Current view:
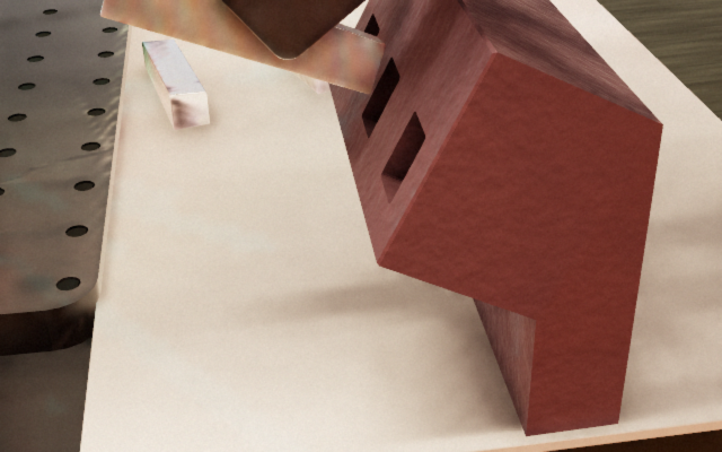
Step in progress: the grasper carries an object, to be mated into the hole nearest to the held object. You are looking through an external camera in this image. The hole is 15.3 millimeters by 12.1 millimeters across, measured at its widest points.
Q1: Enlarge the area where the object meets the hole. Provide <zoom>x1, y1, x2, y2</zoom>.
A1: <zoom>140, 0, 500, 360</zoom>
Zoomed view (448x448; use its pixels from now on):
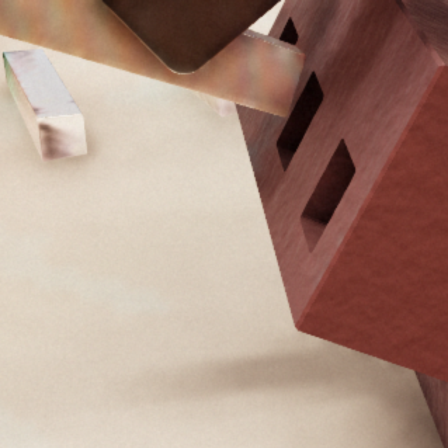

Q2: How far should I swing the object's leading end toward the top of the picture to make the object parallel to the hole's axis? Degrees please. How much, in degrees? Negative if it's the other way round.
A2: -5

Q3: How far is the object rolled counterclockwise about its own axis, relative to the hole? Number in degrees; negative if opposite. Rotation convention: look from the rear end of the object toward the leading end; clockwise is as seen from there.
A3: +11

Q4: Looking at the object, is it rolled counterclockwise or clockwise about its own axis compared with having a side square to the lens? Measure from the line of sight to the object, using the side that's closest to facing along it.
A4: Clockwise

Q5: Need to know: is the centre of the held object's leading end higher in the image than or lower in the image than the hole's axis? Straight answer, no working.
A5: Higher

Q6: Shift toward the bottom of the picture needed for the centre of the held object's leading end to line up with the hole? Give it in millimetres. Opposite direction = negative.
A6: +5.7

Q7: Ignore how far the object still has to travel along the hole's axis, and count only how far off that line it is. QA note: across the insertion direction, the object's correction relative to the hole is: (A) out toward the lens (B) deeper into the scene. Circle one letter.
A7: A

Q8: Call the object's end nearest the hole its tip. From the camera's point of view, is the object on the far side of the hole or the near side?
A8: The far side

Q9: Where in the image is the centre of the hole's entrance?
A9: (299, 120)

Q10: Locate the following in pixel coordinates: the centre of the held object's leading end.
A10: (292, 81)

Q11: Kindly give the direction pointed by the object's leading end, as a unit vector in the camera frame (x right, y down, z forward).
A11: [0.93, 0.25, 0.28]

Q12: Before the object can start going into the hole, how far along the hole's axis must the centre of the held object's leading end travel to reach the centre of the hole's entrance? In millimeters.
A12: 3.3 mm

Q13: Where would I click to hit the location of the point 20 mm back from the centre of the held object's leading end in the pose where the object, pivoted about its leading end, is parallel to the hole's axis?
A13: (186, 37)

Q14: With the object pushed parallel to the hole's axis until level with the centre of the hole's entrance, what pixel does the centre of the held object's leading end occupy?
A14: (309, 88)
